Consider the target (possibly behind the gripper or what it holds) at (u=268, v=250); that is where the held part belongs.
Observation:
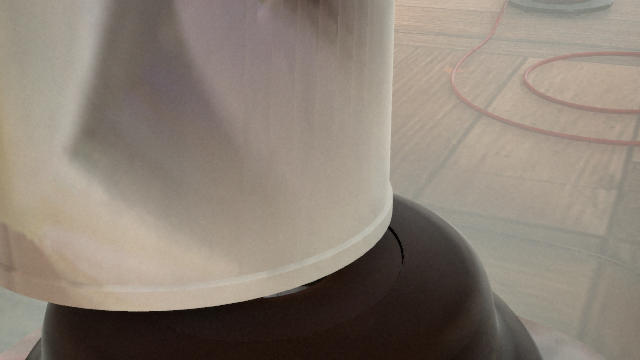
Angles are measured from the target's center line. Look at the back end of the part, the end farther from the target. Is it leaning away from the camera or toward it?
Away

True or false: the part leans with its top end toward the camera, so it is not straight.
False

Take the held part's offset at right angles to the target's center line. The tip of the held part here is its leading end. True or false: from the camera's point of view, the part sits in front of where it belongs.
False

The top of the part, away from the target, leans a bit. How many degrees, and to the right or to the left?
2.9° to the right

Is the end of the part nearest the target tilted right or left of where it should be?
left

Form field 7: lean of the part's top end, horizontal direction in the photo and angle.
Right, 2.9°

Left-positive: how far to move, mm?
-11.5 mm
